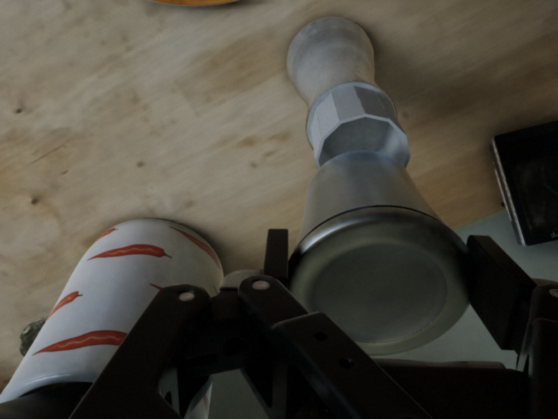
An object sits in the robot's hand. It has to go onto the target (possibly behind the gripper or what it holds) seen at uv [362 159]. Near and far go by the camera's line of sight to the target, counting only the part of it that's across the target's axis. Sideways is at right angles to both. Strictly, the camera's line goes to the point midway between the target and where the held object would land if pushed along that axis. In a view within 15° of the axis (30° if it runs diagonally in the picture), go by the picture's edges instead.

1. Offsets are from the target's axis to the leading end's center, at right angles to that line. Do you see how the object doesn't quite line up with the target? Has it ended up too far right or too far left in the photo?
It's ended up too far left.
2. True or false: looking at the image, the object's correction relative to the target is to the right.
True
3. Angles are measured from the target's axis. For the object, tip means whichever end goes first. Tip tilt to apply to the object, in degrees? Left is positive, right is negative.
+3°
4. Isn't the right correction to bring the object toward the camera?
Yes
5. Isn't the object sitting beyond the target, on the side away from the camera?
Yes
